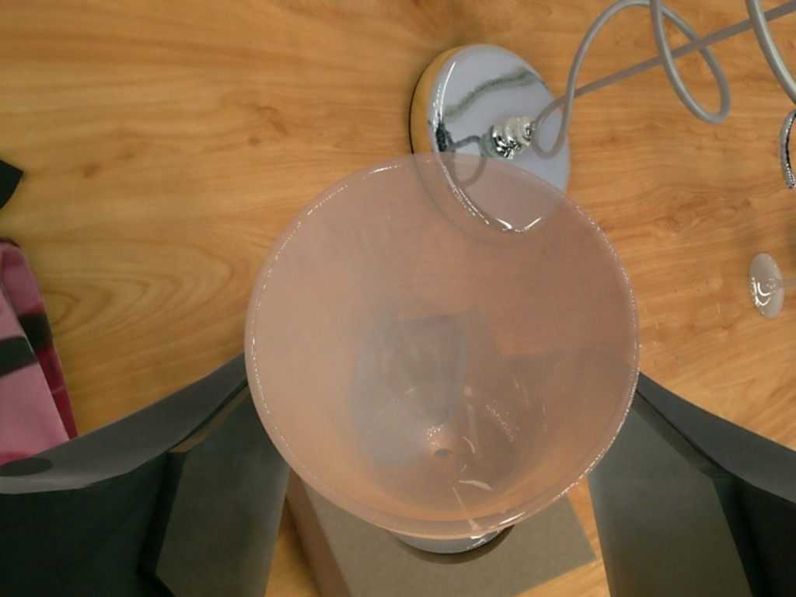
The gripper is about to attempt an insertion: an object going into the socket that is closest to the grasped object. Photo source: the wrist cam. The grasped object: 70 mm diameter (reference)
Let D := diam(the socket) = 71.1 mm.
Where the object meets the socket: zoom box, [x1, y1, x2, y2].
[180, 207, 570, 597]
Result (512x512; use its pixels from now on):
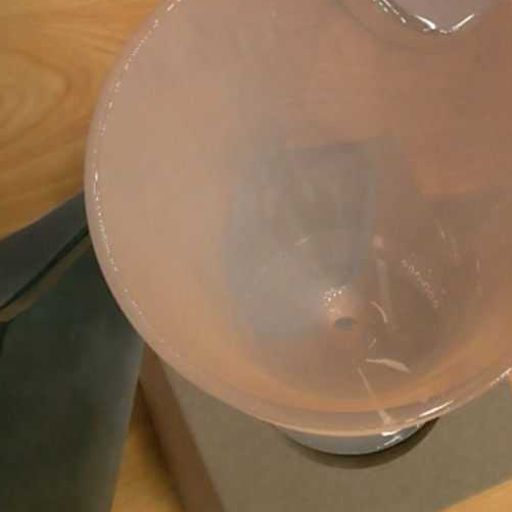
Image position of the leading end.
(346, 337)
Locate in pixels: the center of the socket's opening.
(349, 364)
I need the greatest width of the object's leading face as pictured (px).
225 px
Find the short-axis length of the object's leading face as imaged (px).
219 px
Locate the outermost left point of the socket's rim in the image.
(248, 363)
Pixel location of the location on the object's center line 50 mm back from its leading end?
(345, 320)
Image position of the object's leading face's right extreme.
(457, 338)
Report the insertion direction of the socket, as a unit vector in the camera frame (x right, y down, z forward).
[0.06, 0.09, 0.99]
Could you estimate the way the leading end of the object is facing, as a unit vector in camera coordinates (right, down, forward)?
[0.07, 0.31, 0.95]
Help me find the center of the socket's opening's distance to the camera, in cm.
33.5 cm
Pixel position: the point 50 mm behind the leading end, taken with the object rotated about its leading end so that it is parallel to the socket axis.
(347, 363)
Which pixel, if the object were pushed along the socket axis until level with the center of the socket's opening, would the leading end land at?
(345, 325)
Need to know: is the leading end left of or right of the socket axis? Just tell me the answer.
Left
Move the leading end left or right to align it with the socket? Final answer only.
Right
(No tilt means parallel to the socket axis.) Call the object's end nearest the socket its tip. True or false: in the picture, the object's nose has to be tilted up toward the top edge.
True
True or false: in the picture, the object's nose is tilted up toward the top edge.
False
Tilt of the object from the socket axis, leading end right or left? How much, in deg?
Right, 0.5°
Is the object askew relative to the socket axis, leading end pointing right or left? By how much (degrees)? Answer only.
Right, 0.5°
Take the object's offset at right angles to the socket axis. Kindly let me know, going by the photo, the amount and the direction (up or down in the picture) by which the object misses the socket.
Up, 13.6 mm
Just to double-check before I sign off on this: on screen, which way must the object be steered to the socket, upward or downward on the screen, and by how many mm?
Downward, 13.6 mm
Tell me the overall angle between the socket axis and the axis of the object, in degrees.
13.0°
